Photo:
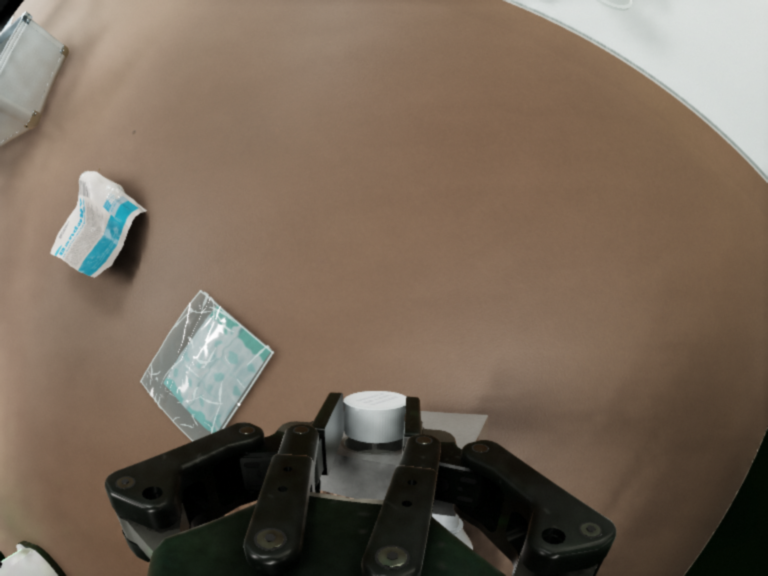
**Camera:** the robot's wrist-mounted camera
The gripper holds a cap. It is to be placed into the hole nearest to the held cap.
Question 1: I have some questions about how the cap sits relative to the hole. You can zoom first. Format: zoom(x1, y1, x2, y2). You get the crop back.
zoom(280, 340, 430, 490)
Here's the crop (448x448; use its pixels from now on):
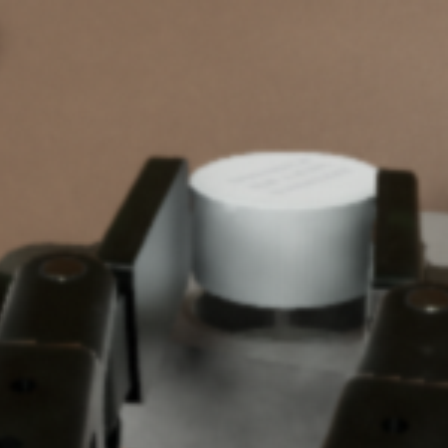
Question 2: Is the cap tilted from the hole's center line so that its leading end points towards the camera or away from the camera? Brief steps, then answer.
If it were straight, the cap would be seen about 72° from end-on
It's seen about 69° from end-on
Its rear end leans 72 - 69 = 3° towards the camera, so its leading end points away from the camera
Answer: Away
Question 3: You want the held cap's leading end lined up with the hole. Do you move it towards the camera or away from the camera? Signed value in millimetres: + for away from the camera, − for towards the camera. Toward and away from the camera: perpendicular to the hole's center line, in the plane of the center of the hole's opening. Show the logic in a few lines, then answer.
Leading end at [289, 271], hole at [286, 306]
Gap along the axis ≈ 8.9 mm
Pushed straight in, it lands at [289, 323]
Its miss has a component of 17.5 px towards the camera
Scale that way ≈ 2.07 px/mm
Offset = 17.5 / 2.07 = 8.5 mm
Answer: +8.5
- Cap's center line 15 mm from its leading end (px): [289, 180]
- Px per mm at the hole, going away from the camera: 2.0
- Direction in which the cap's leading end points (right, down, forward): [0.00, 1.00, -0.03]
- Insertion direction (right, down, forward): [0.00, 1.00, -0.09]
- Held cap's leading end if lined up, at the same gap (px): [286, 255]
